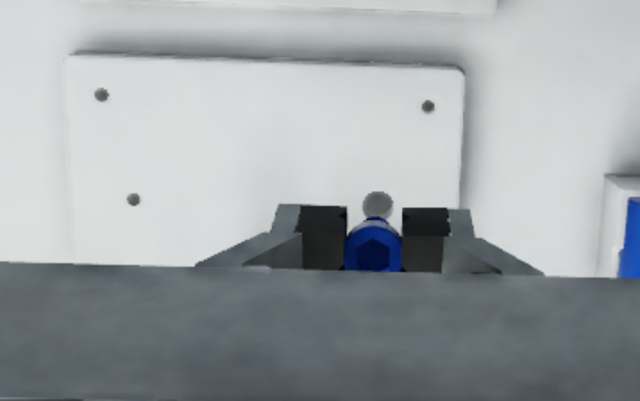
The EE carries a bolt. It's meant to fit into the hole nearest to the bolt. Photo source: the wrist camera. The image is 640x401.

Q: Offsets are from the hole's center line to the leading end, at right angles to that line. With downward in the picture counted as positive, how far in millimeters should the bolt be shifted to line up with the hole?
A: +4 mm
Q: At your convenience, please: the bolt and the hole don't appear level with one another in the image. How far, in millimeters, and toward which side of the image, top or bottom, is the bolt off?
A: Toward the top, 4 mm
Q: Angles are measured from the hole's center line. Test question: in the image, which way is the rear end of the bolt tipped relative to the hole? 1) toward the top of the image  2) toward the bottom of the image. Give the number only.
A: 1
